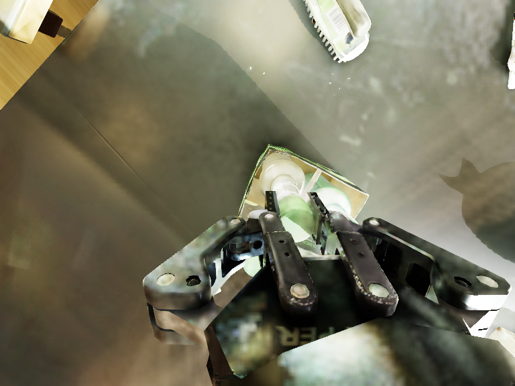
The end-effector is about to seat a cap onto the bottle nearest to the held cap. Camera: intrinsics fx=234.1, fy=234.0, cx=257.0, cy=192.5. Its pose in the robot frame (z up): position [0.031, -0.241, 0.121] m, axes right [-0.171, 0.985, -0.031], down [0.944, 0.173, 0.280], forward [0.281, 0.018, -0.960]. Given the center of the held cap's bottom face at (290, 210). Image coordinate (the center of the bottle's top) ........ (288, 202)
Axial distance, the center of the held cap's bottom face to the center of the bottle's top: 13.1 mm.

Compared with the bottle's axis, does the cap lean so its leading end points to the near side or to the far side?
Near side

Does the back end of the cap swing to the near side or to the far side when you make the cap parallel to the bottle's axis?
Near side

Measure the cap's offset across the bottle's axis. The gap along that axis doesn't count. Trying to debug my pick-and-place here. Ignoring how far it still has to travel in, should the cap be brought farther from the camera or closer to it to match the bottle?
Closer

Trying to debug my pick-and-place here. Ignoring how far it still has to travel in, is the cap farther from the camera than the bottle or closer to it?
Farther

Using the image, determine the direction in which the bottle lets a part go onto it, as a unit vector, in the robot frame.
[0.00, 0.00, -1.00]

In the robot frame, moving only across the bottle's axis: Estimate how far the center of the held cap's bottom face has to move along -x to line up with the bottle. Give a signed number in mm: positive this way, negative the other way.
1.2

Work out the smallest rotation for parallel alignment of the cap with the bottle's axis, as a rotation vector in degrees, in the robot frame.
[4, -6, 0]

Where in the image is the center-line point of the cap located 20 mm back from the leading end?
(295, 224)

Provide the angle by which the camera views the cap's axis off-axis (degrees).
29 degrees

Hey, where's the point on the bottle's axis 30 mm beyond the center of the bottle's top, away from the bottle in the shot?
(292, 217)

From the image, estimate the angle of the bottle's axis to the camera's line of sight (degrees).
19 degrees

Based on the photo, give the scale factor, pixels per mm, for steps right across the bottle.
1.3

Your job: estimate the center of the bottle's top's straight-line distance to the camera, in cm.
18.4 cm

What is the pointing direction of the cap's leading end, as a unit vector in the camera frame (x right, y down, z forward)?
[-0.02, -0.39, 0.92]

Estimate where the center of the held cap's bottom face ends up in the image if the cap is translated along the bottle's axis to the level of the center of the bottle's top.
(289, 204)

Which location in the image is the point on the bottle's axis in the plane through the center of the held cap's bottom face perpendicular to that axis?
(289, 208)
